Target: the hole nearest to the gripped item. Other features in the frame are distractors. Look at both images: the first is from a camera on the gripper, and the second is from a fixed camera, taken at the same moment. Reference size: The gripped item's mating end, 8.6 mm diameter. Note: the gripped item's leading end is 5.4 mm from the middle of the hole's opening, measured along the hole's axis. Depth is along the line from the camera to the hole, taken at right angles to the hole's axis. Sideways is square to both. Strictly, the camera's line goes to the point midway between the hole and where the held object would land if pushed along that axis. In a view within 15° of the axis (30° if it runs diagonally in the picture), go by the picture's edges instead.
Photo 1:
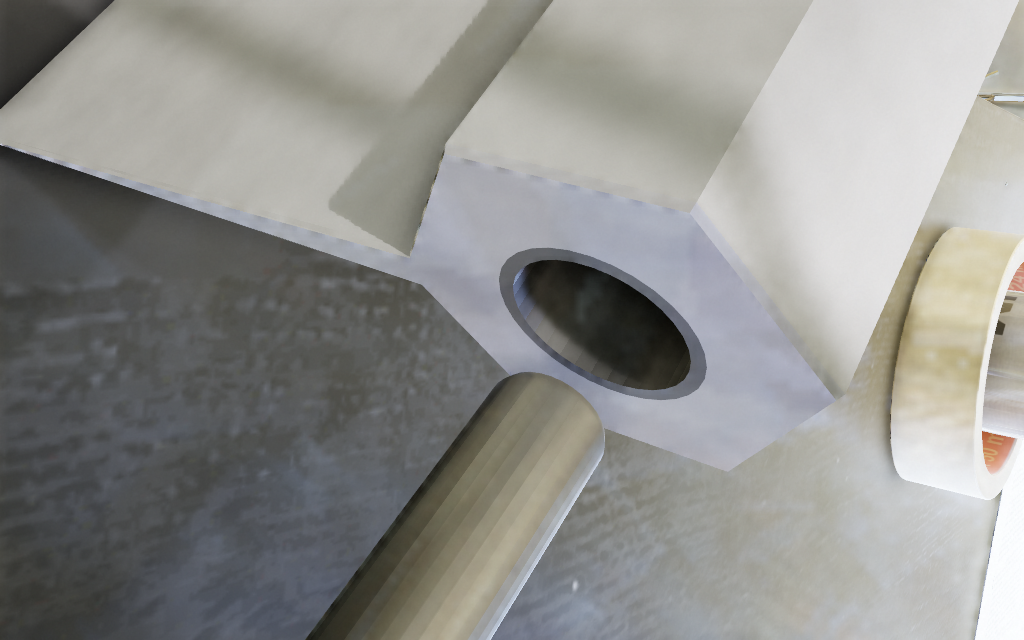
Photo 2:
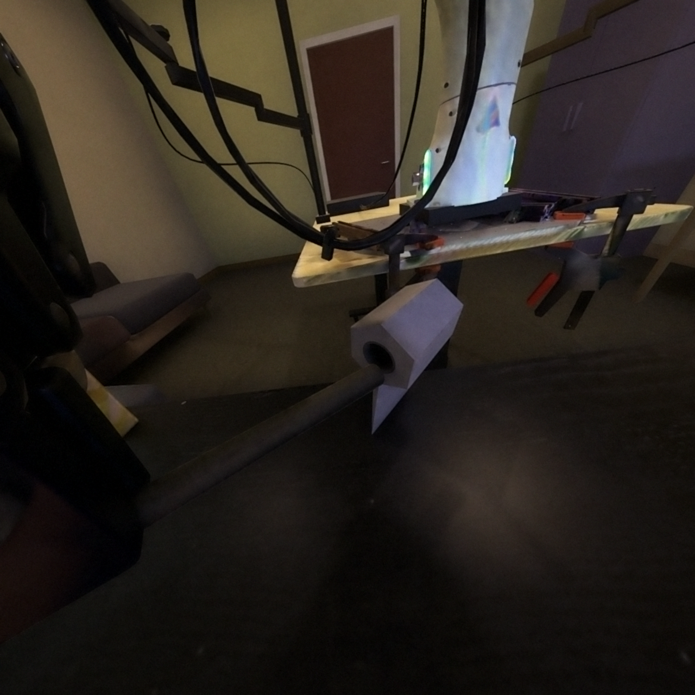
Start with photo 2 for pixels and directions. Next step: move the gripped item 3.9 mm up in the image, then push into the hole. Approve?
Not yet. Swing the gripped item's rear end 13° down in the image and 3° closer to the camera, pivoting on its leading end. Then make that move, and push it straight in.
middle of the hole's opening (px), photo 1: [599, 327]
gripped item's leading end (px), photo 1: [552, 414]
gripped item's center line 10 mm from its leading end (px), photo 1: [480, 522]
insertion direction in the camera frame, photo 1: [0.48, -0.75, 0.45]
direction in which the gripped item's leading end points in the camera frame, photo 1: [0.47, -0.61, 0.64]
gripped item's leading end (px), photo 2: [377, 373]
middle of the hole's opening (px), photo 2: [378, 357]
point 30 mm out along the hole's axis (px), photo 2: [322, 411]
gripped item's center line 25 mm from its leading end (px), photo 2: [318, 407]
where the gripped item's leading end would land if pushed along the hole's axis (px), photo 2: [385, 365]
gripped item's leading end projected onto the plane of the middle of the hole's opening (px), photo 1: [589, 353]
